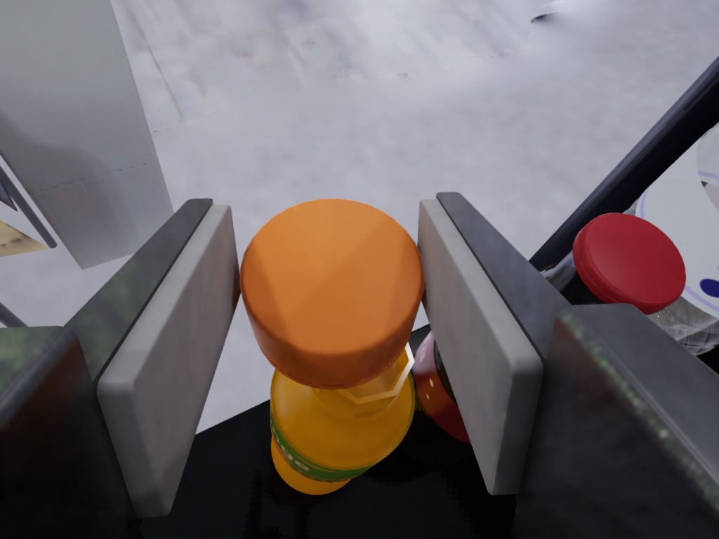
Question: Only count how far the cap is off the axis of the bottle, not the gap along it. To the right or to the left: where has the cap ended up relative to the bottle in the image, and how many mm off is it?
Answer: To the left, 10 mm
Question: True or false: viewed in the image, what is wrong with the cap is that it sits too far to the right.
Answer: False
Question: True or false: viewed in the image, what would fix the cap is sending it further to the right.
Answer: True
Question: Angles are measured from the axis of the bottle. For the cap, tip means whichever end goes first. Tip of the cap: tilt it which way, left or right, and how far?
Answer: 6.7° to the left
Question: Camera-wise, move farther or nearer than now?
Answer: Farther
